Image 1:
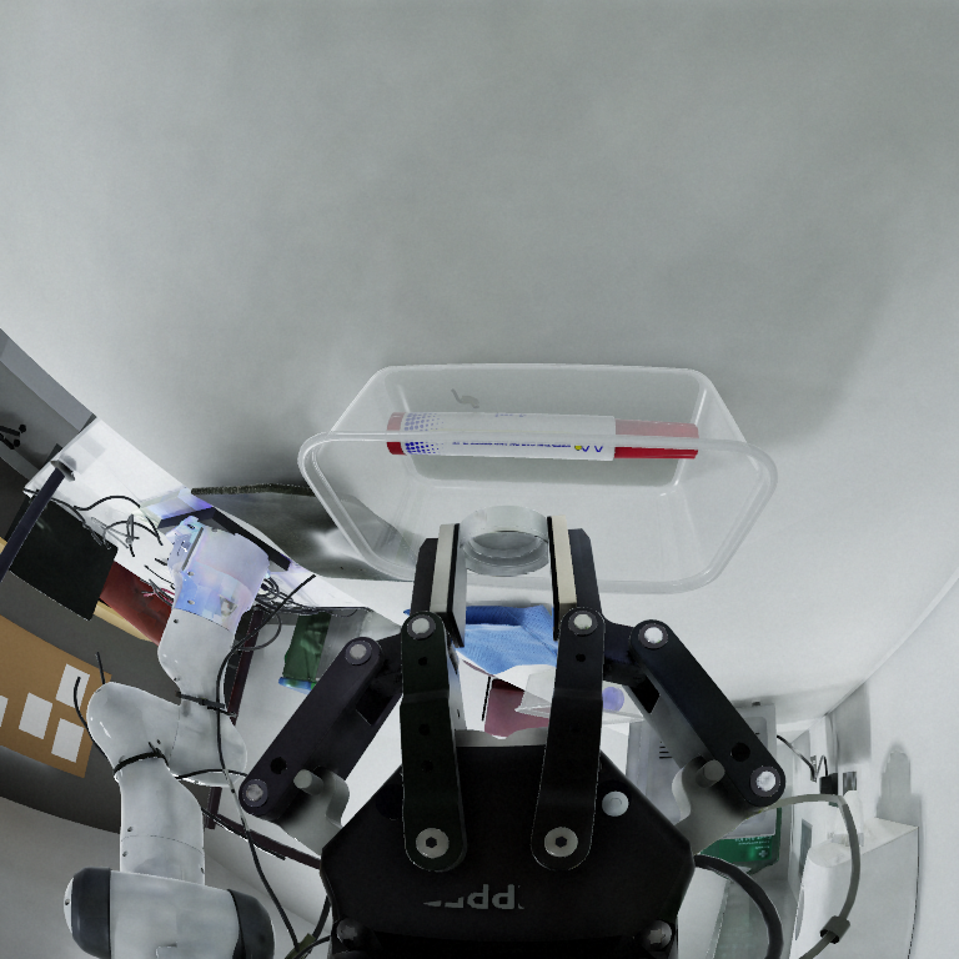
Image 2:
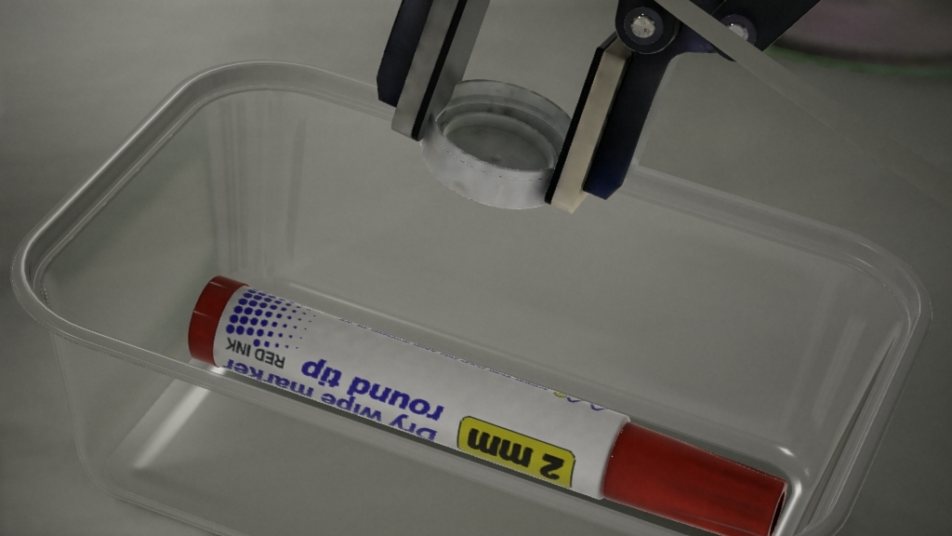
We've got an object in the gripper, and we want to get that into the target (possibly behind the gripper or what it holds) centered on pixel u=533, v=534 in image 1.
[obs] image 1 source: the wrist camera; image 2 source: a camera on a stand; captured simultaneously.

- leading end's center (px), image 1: (504, 530)
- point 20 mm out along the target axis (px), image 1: (529, 581)
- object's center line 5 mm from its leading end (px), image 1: (504, 543)
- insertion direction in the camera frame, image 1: [0.13, -0.81, 0.57]
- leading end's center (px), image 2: (493, 162)
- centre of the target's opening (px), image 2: (483, 278)
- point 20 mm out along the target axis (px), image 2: (494, 197)
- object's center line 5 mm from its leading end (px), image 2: (499, 143)
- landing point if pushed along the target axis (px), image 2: (487, 210)
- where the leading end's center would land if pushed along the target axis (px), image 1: (508, 501)

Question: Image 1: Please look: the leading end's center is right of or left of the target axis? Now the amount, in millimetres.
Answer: 10.6 mm left

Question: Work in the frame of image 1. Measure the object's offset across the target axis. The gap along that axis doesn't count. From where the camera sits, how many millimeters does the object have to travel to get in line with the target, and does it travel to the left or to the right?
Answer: 10.6 mm, to the right

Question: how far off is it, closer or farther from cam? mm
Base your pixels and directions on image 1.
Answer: closer, 22.2 mm

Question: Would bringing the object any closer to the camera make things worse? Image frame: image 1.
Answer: Yes

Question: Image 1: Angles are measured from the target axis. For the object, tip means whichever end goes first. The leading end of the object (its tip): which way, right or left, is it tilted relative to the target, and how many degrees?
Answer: Left, 7.4°

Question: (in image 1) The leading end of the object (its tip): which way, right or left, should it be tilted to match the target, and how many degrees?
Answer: Right, 7.4°

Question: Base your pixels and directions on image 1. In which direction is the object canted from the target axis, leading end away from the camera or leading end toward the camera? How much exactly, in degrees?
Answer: 2.0° away

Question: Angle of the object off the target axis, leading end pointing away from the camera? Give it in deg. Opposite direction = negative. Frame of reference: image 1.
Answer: 2.0

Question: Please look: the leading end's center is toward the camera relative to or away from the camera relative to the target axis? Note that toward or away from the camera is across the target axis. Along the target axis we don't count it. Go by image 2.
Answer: away

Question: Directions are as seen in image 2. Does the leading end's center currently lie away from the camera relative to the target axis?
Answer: yes
